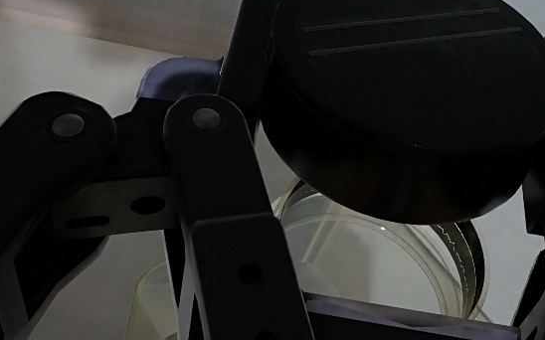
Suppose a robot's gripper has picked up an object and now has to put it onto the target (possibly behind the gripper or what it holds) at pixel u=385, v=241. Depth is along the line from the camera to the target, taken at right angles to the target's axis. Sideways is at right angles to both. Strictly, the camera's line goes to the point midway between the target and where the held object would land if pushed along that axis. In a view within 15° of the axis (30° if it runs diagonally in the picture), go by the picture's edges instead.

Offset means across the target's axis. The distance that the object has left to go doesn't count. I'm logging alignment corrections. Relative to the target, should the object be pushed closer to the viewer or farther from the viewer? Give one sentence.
It should be pushed closer to the viewer.

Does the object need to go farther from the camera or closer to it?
Closer to the camera, by 7.0 mm.

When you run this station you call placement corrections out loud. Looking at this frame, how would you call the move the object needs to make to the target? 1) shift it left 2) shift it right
2

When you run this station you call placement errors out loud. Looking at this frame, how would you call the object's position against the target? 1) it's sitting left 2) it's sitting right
1

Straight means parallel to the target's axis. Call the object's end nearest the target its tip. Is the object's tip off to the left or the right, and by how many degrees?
The right, 7°

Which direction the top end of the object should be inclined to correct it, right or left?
It should be inclined to the right.

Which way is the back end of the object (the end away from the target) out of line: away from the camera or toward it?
Away from the camera

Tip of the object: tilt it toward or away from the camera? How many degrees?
Away, 2°
